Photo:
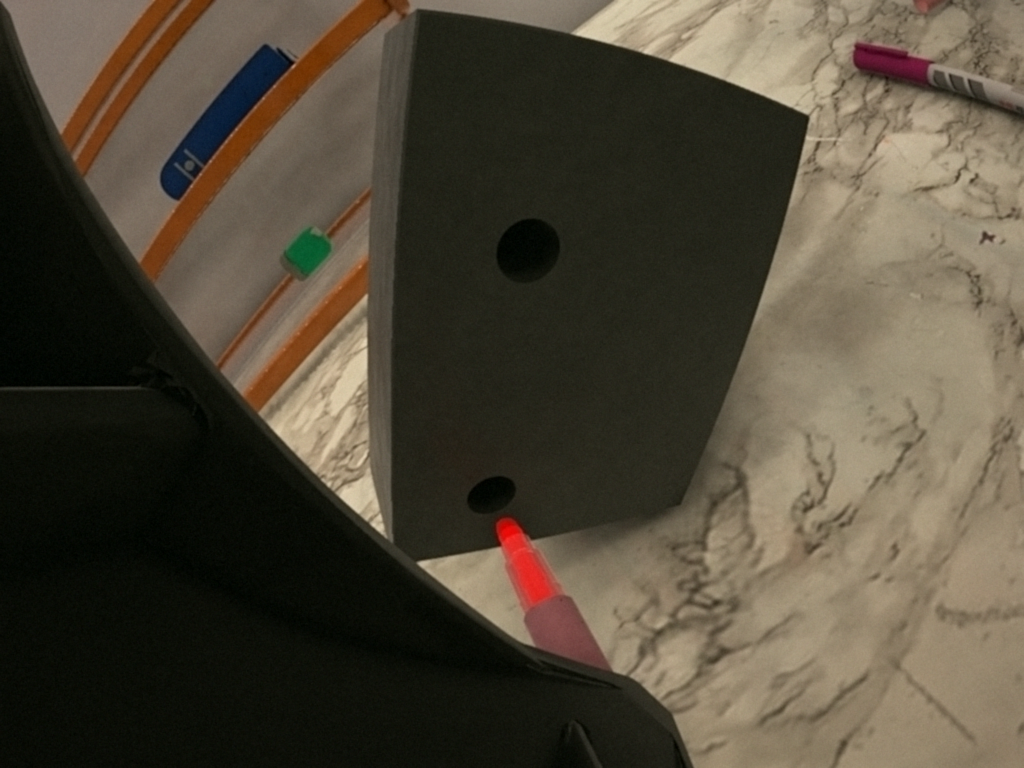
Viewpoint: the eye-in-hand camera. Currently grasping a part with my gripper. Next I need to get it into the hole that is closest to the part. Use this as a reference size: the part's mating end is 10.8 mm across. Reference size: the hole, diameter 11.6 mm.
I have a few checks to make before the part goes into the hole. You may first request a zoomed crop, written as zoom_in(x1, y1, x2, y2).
zoom_in(370, 450, 610, 690)
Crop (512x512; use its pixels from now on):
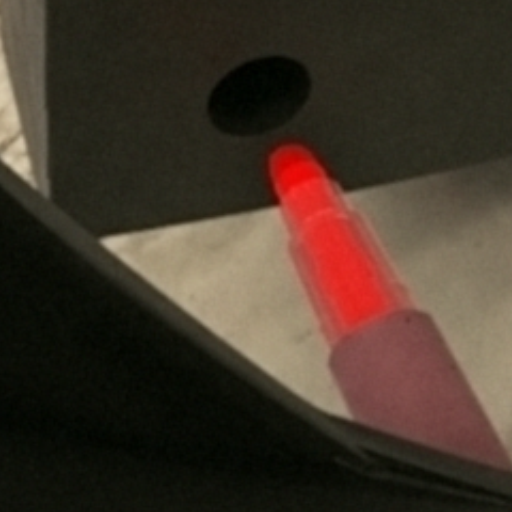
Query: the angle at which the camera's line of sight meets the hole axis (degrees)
49 deg
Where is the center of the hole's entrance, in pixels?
[259, 97]
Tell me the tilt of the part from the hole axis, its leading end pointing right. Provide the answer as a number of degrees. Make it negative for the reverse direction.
0
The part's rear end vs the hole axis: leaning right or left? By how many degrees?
0 deg
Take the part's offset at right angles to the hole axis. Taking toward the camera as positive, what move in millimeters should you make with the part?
6.3 mm
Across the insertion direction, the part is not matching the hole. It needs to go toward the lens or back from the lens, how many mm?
Toward the lens, 6.3 mm.
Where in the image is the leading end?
[285, 149]
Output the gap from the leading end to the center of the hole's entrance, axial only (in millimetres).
2.8 mm
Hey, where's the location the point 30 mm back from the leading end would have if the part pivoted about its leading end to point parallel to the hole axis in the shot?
[399, 376]
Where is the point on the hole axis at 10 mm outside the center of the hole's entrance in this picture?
[293, 165]
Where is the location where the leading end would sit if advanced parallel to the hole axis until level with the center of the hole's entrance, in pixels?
[276, 131]
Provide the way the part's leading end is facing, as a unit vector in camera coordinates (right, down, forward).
[-0.35, -0.52, 0.78]
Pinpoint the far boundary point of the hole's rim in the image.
[275, 128]
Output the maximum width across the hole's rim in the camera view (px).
110 px
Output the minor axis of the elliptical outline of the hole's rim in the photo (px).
72 px
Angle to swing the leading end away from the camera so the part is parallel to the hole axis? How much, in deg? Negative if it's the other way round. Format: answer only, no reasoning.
0
